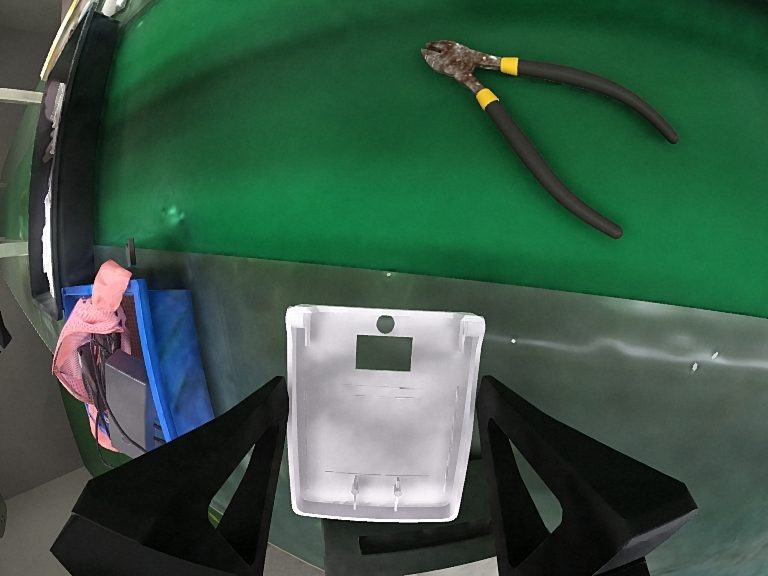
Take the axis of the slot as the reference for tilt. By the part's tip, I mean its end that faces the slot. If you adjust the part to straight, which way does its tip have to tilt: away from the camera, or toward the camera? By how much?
Away from the camera, 6 degrees
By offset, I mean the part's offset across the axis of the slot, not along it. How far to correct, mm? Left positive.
-26.9 mm
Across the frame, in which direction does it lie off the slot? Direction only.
left
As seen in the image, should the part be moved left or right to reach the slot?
Right
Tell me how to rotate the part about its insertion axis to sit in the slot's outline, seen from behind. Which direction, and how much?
Counterclockwise, 10 degrees
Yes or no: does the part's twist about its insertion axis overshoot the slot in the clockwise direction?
Yes
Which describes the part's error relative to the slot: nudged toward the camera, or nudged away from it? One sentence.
It's nudged toward the camera.
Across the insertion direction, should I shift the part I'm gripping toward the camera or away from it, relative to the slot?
I should shift it away from the camera.
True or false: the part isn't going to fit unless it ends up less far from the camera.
False
